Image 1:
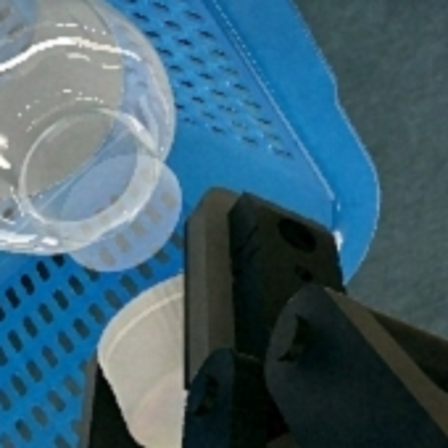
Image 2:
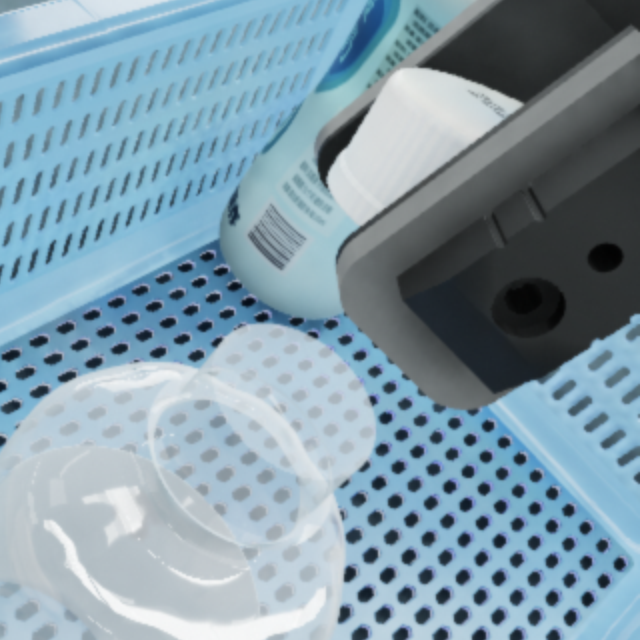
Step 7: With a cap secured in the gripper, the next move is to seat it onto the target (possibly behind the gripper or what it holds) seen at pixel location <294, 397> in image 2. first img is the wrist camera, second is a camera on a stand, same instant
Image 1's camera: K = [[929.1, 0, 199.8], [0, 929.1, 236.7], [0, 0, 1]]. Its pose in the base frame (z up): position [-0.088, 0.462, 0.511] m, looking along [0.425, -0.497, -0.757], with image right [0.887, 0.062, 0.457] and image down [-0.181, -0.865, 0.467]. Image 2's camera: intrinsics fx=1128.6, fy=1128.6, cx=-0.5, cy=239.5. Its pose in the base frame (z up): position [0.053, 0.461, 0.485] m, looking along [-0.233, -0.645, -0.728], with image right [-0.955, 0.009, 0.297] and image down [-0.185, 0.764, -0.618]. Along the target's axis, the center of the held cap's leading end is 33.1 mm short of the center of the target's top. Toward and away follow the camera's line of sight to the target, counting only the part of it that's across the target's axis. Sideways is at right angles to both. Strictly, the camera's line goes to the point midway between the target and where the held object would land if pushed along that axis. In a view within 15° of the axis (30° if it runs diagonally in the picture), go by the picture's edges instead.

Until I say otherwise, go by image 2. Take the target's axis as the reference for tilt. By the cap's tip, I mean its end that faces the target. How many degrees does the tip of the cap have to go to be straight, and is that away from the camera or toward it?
16°, away from the camera
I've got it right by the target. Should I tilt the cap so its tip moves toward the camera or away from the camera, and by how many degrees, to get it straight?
Tip away from the camera, 16°
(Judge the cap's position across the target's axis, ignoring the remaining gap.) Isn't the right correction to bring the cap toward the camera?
Yes
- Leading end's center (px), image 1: (187, 327)
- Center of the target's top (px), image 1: (122, 214)
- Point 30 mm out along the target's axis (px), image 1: (194, 296)
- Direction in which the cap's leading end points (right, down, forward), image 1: [-0.35, -0.73, 0.58]
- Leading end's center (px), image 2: (444, 233)
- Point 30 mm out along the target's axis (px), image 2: (417, 267)
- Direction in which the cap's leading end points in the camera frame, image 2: [-0.34, 0.82, 0.46]
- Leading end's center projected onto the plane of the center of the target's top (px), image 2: (306, 380)
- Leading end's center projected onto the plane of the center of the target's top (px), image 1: (109, 232)
